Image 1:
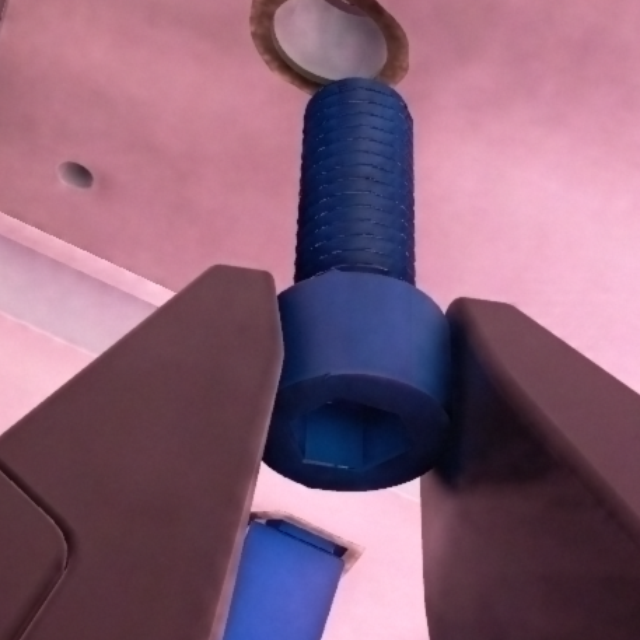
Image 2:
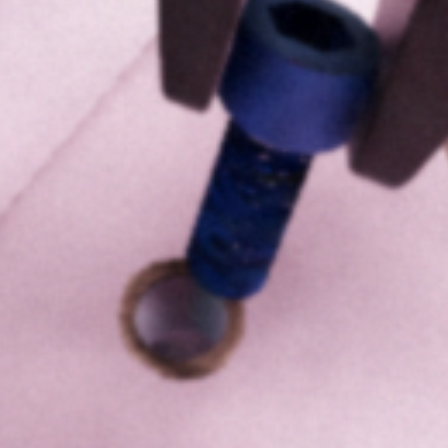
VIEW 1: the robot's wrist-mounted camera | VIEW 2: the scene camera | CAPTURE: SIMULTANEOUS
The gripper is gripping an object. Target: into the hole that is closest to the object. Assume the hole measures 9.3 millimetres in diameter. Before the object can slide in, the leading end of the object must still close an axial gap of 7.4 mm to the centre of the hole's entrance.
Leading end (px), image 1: [358, 118]
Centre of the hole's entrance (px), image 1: [328, 41]
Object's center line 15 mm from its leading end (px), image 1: [354, 273]
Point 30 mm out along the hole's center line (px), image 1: [196, 343]
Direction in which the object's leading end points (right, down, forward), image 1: [-0.02, -0.69, 0.73]
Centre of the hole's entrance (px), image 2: [181, 313]
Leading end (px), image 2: [225, 264]
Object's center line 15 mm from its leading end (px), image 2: [268, 145]
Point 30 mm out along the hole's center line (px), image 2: [173, 67]
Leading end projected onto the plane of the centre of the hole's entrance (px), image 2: [225, 318]
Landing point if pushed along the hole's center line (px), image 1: [383, 53]
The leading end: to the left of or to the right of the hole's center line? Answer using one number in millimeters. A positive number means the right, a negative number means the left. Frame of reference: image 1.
4
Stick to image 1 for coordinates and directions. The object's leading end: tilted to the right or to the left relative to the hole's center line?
Left
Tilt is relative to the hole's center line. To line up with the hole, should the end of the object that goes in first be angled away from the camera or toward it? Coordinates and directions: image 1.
toward
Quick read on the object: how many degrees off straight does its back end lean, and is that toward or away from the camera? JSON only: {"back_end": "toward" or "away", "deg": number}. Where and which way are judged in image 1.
{"back_end": "toward", "deg": 5}
